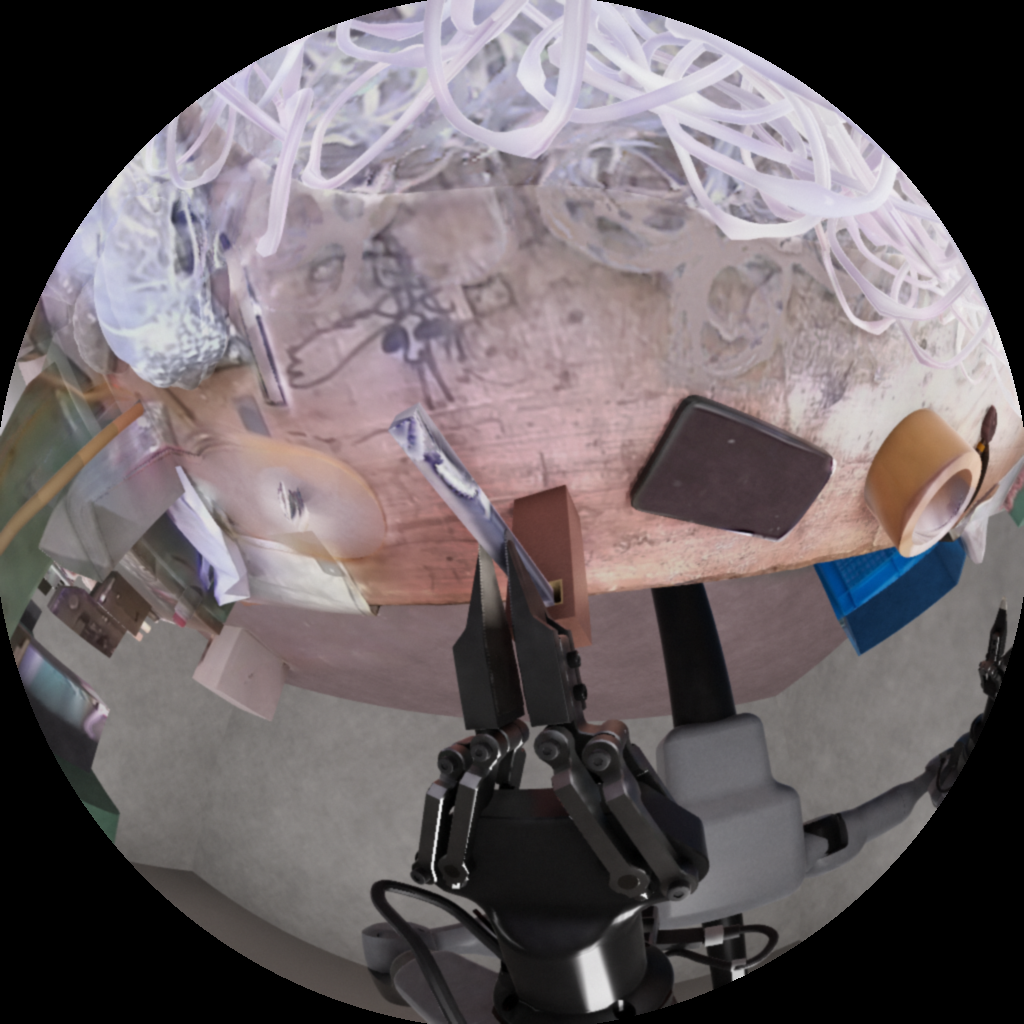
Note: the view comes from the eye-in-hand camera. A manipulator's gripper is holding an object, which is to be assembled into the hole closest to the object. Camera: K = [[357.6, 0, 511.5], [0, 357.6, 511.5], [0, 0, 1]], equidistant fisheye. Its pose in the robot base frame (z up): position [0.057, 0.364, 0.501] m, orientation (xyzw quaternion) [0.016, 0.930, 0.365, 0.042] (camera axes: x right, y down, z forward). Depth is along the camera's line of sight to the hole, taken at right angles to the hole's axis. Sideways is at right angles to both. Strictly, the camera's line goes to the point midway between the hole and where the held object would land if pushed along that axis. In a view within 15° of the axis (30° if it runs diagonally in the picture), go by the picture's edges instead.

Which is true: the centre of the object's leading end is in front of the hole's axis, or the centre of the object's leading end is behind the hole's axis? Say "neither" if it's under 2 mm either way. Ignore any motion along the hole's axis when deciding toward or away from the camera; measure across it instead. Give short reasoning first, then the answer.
Leading end at (545,599), hole at (548,593)
Gap along the axis ≈ 4.4 mm
Pushed straight in, it lands at (548,604)
Its miss has a component of 9.2 px toward the viewer
Scale that way ≈ 1.8 px/mm
Offset = 9.2 / 1.8 = 5.1 mm
Answer: In front

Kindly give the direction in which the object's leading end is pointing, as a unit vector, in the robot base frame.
[-0.38, 0.92, -0.05]

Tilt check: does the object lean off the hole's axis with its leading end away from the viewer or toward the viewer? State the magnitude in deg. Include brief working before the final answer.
Leading end at (545,599)
50 mm back along its center line: (486,525)
If it were straight, that would be at (492,519)
The difference has a component of 2.6 px toward the viewer
At about 1.84 px/mm, that's 2.6 / 1.84 = 1.4 mm
Its tail end leans asin(1.4 / 50) = 2° that way, so its leading end points away from the viewer
Answer: Away, 2°

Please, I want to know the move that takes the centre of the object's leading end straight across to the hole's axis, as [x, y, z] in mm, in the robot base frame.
[0.1, 0.0, -5.7]

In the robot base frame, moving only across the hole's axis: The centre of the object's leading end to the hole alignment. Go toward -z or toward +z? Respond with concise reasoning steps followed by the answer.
Move to the right ≈ 2.5 mm, along [-0.83, -0.31, -0.46]
Move away from the viewer ≈ 5.1 mm, along [0.43, 0.16, -0.89]
z: 2.5 × -0.46 + 5.1 × -0.89 = -5.7 mm
Answer: -z

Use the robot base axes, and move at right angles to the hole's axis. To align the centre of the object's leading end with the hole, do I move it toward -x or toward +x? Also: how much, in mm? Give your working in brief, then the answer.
Move to the right ≈ 2.5 mm, along [-0.83, -0.31, -0.46]
Move away from the viewer ≈ 5.1 mm, along [0.43, 0.16, -0.89]
x: 2.5 × -0.83 + 5.1 × 0.43 = 0.1 mm
Answer: +x, 0.1 mm

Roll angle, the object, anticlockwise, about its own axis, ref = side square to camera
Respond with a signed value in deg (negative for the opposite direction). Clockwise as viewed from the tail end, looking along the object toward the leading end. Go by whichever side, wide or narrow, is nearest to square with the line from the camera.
-28
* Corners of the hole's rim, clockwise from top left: (536,586), (560,580), (560,602), (536,607)
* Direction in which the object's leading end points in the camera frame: [0.44, 0.64, 0.63]
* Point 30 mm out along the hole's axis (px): (521,552)
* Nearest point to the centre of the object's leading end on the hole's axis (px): (545,588)
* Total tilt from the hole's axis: 3°
